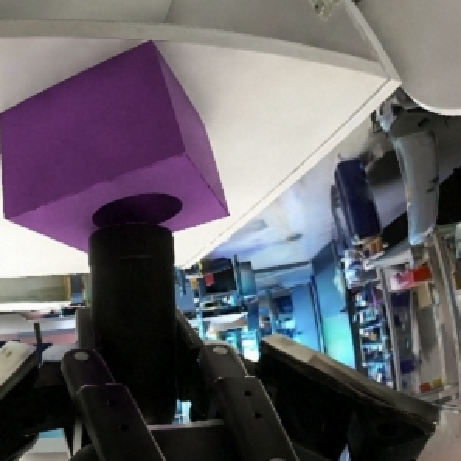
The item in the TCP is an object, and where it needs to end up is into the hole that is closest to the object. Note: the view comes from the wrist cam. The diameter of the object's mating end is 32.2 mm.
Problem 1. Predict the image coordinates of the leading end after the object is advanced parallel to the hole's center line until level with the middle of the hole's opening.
(129, 225)
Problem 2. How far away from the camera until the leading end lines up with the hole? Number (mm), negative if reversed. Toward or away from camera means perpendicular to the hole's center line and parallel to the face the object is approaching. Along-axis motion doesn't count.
-10
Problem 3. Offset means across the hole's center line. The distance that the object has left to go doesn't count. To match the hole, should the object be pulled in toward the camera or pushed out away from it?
Pulled in
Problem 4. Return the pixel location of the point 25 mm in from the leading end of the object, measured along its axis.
(133, 299)
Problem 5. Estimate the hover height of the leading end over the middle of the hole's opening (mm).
3
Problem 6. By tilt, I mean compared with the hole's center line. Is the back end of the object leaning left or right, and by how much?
Left, 6.5°
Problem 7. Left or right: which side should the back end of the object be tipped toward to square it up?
Right
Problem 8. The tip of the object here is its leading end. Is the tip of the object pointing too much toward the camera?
Yes
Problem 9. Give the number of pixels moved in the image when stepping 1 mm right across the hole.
2.8
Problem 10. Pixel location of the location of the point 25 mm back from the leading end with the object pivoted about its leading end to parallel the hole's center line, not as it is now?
(140, 298)
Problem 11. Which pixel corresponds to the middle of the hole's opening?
(137, 213)
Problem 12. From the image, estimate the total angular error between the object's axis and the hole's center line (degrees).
7.4
